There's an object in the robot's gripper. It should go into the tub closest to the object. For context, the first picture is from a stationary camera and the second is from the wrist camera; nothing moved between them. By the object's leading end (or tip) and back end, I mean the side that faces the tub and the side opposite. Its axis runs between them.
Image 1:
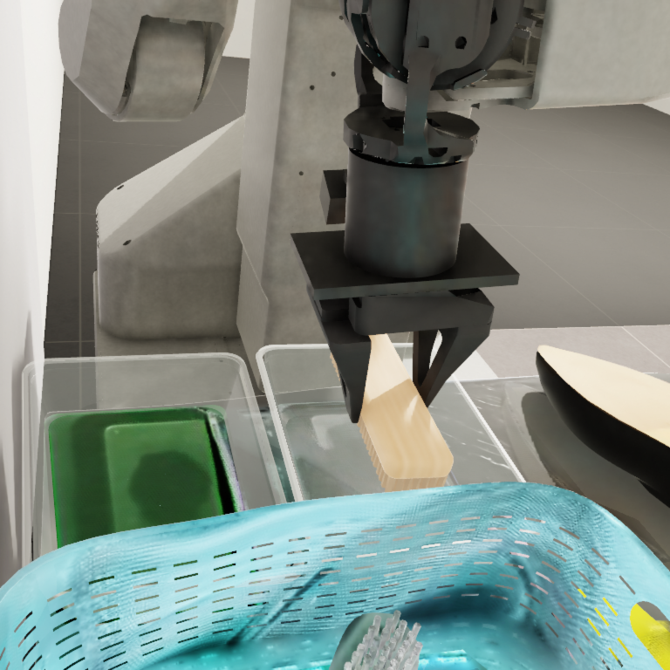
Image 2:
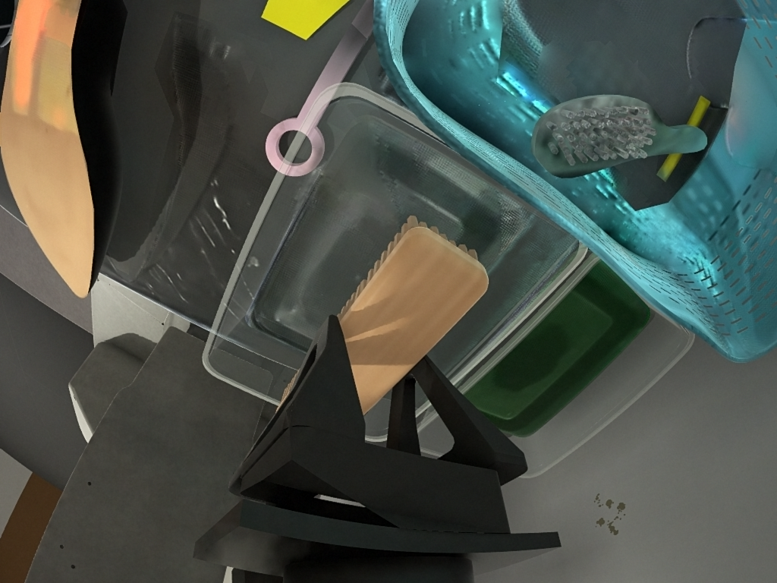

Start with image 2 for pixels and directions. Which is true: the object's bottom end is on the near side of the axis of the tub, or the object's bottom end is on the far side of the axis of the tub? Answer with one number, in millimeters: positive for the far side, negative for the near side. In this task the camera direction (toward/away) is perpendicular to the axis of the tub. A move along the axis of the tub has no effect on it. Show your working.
Image 2: leading end at (364, 333), tub at (364, 318)
Image 1: leading end at (380, 417), tub at (387, 427)
Let g be the gap along the axis, d the offset away from image 2's camera, and s the offset to the right in image 2
s ≈ 0.8 mm
In image 2 it looks 7.1 mm out along the axis: 0.63 g + 0.77 d = 7.1
In image 1 it looks -5.9 mm across the axis (right is positive): -0.76 d - 0.64 s = -5.9
Solving: g = 2.6 mm, d = 7.1 mm
So: 7.1
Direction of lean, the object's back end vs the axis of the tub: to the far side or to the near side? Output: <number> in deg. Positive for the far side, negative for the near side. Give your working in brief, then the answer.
If it were straight, the object would be seen about 42° from end-on
It's seen about 40° from end-on
Its back end leans 42 - 40 = 2° to the near side, so its leading end points to the far side
So: -2
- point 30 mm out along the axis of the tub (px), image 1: (397, 386)
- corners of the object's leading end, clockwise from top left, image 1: (329, 356), (375, 356), (444, 495), (385, 498)
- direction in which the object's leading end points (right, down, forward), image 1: [-0.17, 0.85, 0.51]
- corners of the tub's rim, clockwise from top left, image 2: (342, 69), (591, 246), (379, 444), (202, 367)
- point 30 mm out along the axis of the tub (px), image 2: (358, 363)
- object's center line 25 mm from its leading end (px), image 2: (358, 370)
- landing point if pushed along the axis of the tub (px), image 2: (364, 330)
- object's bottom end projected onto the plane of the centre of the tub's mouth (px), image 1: (379, 421)
